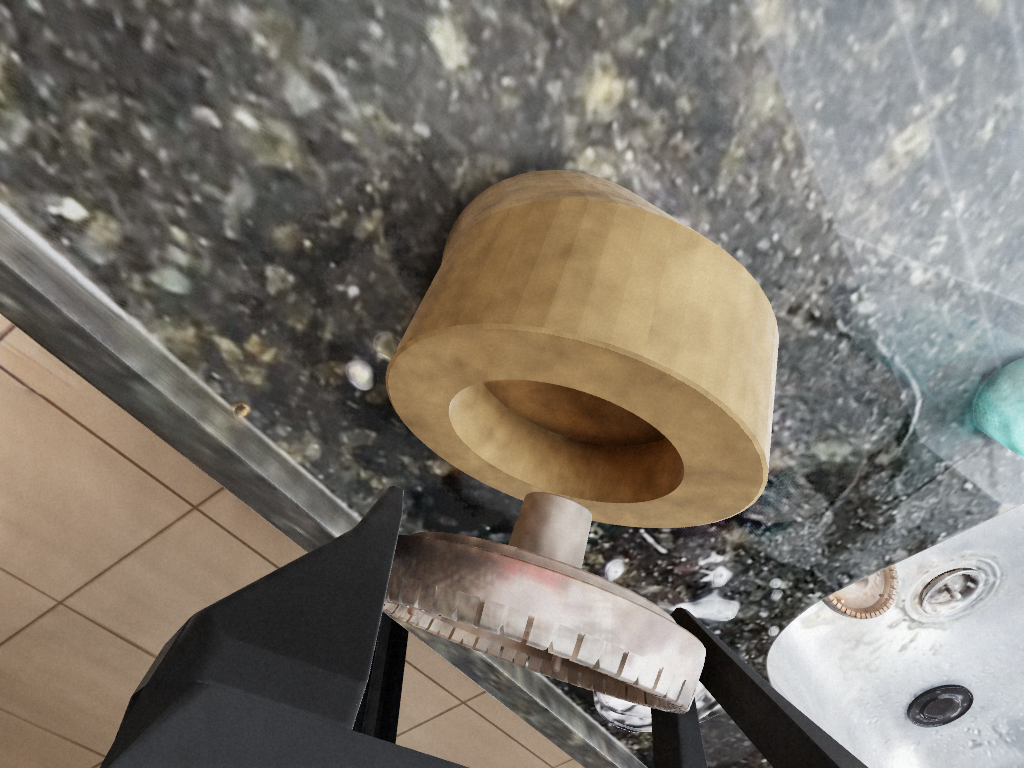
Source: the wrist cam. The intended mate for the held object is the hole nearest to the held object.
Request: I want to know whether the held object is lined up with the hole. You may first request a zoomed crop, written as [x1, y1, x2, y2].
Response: [360, 260, 810, 710]
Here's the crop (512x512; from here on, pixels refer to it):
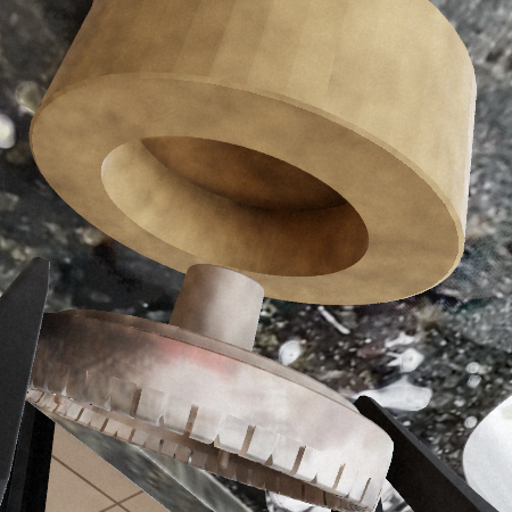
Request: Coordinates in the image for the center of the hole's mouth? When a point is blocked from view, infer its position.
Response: [228, 216]
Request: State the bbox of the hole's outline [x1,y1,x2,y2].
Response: [100, 135, 368, 276]
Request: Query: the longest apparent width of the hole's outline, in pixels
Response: 278
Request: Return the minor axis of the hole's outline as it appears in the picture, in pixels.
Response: 119
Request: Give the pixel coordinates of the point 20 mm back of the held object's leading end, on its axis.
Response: [202, 363]
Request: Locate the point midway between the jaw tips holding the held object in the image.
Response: [200, 349]
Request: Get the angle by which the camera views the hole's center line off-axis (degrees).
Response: 65
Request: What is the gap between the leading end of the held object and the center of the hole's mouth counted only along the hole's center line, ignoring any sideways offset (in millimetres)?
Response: 21
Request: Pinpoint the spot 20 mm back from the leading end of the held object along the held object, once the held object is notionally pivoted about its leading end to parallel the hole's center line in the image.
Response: [202, 362]
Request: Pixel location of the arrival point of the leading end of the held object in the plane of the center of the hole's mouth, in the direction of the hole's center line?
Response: [247, 206]
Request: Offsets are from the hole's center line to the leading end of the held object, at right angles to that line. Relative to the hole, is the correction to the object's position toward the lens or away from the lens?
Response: Away from the lens
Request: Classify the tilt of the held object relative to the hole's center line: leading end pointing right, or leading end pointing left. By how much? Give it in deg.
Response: 0 degrees
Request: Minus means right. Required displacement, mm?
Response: 4 mm
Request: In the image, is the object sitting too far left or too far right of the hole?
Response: Right
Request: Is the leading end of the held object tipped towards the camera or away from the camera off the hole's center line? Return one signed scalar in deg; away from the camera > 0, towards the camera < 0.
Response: -1
